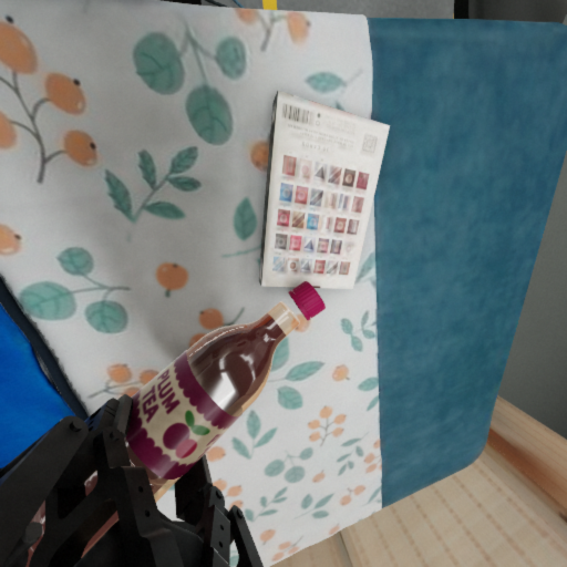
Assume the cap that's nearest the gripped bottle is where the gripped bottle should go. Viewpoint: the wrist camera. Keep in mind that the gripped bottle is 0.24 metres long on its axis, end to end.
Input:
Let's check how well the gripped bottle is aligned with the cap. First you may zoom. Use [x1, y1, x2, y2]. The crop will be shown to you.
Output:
[200, 260, 330, 390]
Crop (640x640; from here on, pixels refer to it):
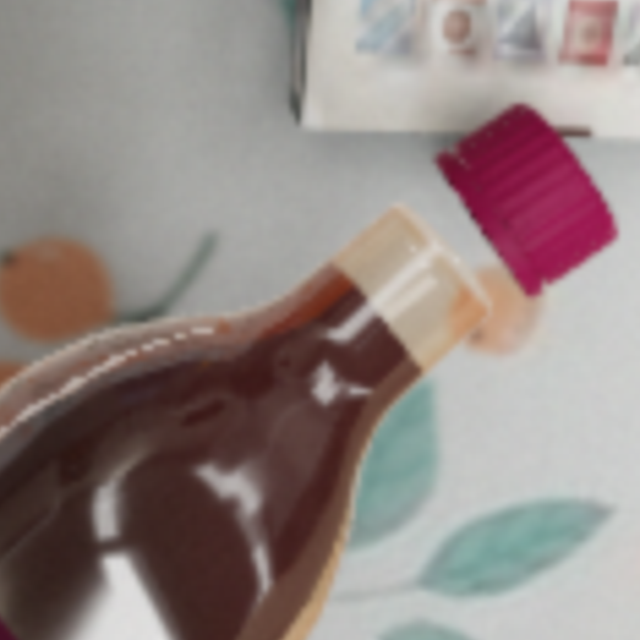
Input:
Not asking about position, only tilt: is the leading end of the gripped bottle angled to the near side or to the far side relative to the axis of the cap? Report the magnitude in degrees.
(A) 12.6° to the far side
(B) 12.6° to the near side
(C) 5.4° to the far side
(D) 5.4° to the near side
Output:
A
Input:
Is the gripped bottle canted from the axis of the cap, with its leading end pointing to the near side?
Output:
no
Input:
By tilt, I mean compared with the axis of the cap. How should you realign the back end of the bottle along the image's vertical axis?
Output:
Tilt it up
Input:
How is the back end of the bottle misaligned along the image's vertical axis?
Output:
Tilted down
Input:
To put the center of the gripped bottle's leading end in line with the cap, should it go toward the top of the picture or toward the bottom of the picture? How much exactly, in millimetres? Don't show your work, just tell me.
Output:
up, 0.2 mm
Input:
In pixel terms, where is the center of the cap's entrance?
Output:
[481, 228]
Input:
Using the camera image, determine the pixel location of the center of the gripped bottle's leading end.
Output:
[442, 257]
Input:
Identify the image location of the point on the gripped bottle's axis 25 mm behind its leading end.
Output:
[335, 356]
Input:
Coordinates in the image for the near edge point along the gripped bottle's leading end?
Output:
[452, 247]
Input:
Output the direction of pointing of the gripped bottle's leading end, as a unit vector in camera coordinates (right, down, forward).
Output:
[0.73, -0.63, 0.25]
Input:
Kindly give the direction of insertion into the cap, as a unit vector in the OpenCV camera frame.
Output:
[0.82, -0.58, 0.02]
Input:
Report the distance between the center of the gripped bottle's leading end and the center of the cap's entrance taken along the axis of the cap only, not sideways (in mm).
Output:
8.6 mm
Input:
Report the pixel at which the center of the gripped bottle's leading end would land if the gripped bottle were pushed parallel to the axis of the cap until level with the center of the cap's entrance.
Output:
[482, 228]
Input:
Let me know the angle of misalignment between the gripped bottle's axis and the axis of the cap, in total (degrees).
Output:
14.4°
